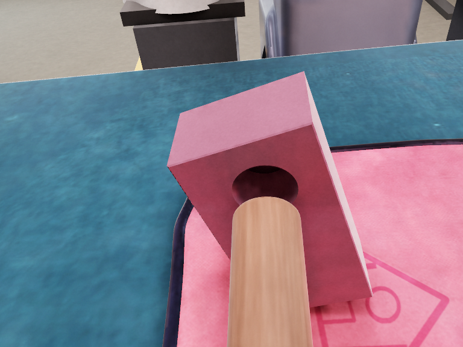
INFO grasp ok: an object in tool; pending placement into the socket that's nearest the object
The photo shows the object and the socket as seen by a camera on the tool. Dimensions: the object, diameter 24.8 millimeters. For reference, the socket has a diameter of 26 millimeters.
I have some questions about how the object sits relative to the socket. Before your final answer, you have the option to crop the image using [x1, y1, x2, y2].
[160, 107, 400, 347]
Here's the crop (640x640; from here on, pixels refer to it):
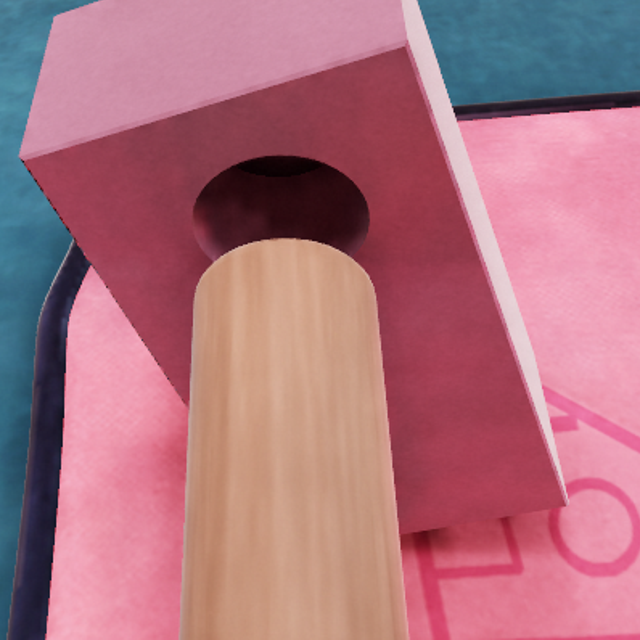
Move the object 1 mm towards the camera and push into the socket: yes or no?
No. Tilt the object's rear end 5° towards the camera, pivoting on its leading end. Then make that move, and push it straight in.
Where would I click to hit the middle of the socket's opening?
(280, 222)
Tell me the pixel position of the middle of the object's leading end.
(284, 287)
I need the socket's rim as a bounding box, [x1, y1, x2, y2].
[191, 155, 369, 283]
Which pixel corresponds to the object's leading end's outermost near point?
(283, 231)
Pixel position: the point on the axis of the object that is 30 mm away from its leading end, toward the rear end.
(289, 485)
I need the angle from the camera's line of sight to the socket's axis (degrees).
44°
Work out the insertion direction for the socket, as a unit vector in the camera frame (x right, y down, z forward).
[0.05, -0.66, 0.75]
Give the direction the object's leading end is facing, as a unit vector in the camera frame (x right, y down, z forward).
[0.04, -0.72, 0.69]
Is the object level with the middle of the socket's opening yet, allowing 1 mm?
no
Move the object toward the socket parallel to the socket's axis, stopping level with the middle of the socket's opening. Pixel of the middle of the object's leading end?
(282, 225)
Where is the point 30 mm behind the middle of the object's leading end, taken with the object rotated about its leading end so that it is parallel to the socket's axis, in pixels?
(287, 473)
